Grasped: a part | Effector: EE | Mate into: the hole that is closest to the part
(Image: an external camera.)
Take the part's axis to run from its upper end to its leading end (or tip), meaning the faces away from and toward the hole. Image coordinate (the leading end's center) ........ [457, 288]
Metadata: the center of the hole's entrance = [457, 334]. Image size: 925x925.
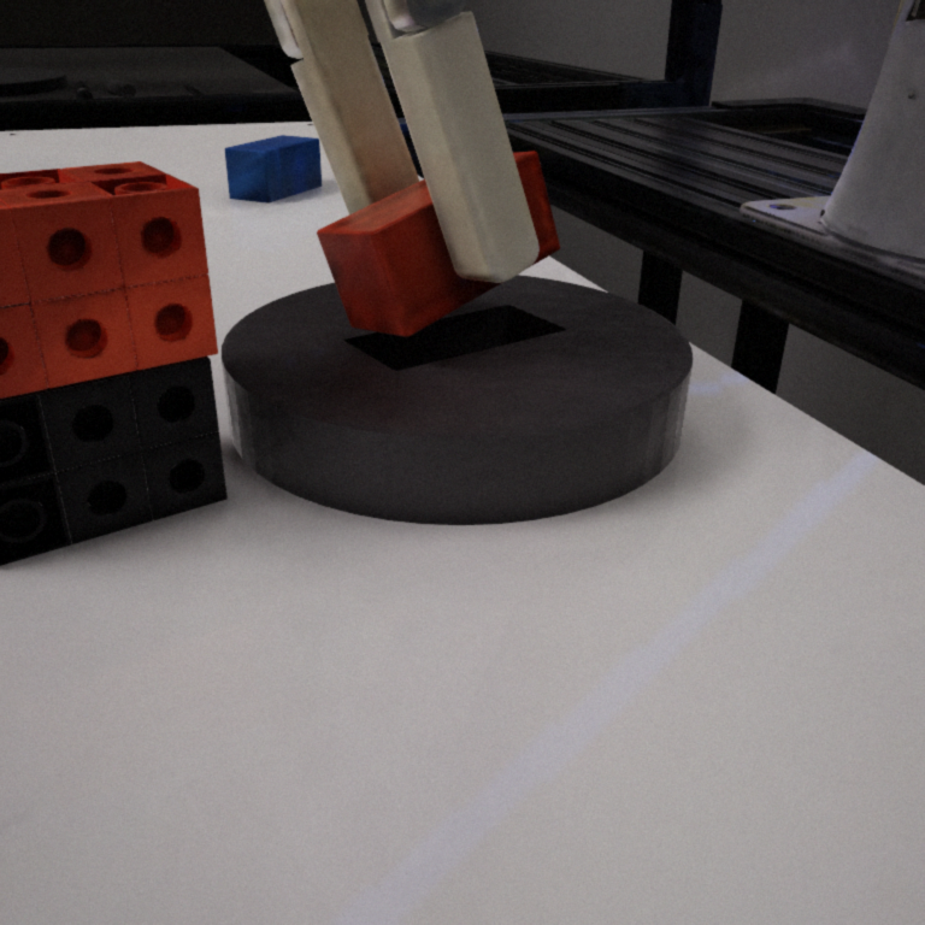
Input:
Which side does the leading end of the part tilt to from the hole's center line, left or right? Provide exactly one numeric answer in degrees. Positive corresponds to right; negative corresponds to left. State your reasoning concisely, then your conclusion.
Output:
Leading end at [457, 288]
20 mm back along its center line: [437, 221]
If it were straight, that would be at [458, 218]
The difference has a component of 21.0 px left
At about 3.57 px/mm, that's 21.0 / 3.57 = 5.9 mm
Its upper end leans asin(5.9 / 20) = 17° that way, so its leading end points right
So: +17
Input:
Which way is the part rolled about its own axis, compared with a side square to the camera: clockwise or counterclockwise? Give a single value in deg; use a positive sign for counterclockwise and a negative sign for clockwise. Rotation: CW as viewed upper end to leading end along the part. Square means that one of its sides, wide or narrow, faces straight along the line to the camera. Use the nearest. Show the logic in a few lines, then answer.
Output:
Across its leading end, its midline runs from [377, 333] to [530, 247]
Square to the camera, that would run from [359, 319] to [557, 256]
So it's rolled about 35° counterclockwise
So: +35
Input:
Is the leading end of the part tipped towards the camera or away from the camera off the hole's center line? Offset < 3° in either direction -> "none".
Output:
none
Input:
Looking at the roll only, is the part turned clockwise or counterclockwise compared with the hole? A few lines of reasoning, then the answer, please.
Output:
Across its leading end, its midline runs from [377, 333] to [530, 247]
Matched to the hole, that would run from [372, 332] to [535, 247]
So it's rolled about 5° counterclockwise
So: Counterclockwise
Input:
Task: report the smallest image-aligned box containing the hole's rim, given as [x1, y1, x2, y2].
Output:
[342, 304, 568, 371]
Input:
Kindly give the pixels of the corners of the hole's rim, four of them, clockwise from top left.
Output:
[342, 339], [509, 304], [568, 329], [394, 371]
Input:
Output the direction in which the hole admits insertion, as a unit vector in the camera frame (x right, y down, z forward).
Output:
[-0.01, 0.88, 0.47]
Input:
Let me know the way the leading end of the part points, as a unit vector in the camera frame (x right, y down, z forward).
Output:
[0.28, 0.84, 0.47]
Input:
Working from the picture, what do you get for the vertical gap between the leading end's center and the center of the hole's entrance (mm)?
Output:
14.1 mm
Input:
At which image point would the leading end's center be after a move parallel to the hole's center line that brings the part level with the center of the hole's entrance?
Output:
[457, 334]
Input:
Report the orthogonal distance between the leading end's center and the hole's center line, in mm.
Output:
0.3 mm
